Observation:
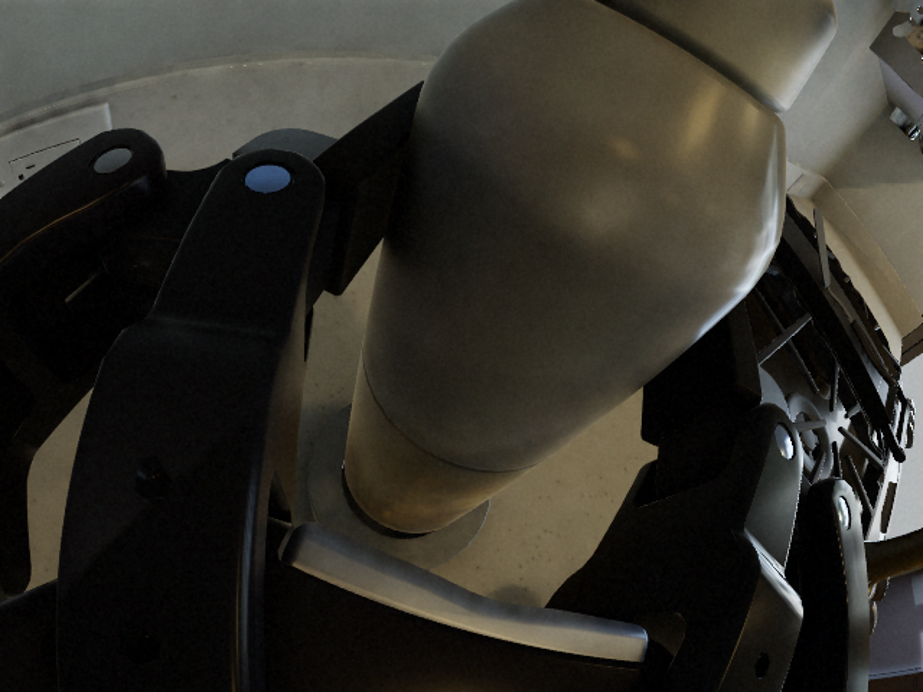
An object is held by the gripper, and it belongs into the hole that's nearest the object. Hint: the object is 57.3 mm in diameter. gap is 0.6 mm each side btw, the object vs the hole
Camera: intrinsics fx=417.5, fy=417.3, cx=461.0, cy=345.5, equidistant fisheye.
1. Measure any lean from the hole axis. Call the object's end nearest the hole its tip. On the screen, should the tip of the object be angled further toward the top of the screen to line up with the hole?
Yes
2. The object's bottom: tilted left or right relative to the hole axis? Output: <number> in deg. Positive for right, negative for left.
1
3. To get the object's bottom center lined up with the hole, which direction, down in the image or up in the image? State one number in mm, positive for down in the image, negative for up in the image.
-0.6
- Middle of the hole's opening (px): (403, 478)
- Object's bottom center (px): (412, 467)
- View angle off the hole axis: 16 deg
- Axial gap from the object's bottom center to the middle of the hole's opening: 24.6 mm
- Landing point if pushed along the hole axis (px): (401, 479)
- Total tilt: 3 deg
